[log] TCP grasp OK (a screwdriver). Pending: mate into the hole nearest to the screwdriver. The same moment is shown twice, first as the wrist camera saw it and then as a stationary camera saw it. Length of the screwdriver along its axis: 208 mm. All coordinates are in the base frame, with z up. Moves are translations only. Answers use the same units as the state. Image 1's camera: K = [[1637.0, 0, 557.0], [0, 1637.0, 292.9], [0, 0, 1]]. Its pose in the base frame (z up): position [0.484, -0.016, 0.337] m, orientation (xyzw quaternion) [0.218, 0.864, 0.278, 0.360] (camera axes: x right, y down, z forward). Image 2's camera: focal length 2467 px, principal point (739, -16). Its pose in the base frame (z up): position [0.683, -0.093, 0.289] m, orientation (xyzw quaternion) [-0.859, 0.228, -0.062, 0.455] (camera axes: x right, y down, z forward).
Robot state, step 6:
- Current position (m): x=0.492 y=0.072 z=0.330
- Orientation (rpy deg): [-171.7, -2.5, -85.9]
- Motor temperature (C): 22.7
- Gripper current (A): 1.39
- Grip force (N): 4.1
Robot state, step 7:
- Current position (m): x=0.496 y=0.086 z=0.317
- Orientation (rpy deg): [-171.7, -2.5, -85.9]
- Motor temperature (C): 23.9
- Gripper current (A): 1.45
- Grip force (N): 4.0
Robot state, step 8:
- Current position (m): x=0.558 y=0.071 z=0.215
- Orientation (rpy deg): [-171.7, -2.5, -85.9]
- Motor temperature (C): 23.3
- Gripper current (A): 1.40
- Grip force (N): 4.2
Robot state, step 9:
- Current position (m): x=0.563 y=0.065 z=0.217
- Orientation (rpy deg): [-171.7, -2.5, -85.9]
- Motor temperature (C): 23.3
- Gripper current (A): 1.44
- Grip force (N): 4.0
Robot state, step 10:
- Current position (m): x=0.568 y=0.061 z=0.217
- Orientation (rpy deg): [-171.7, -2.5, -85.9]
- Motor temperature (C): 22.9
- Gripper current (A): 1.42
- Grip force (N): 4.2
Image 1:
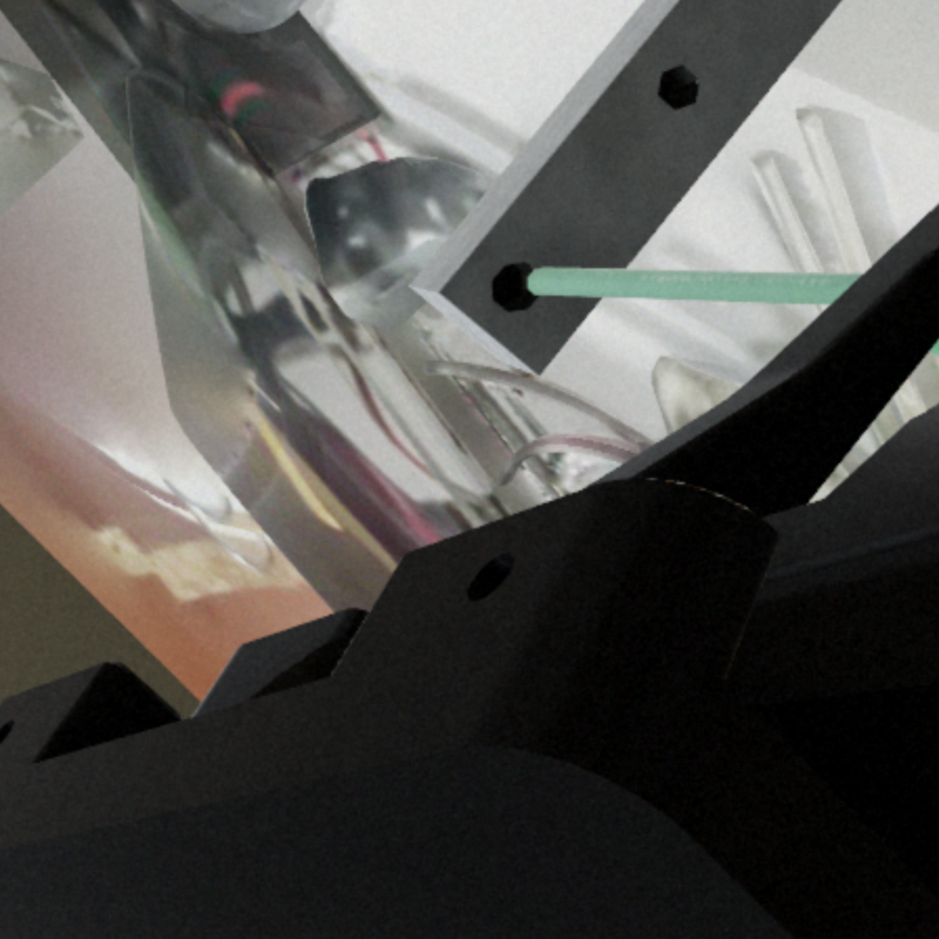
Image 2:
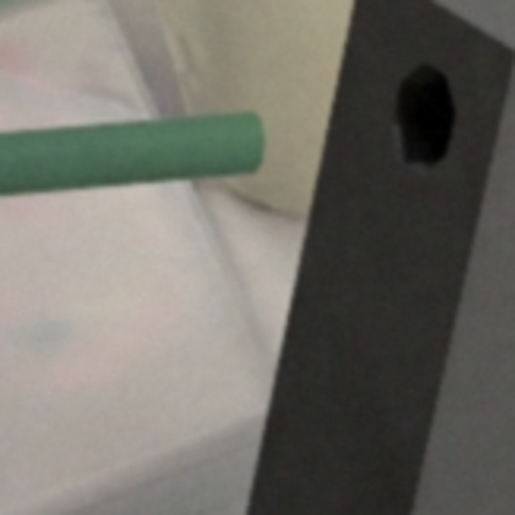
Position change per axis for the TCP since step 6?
x=0.076 y=-0.011 z=-0.113

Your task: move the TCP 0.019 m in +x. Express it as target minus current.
x=0.019 y=0.000 z=0.000
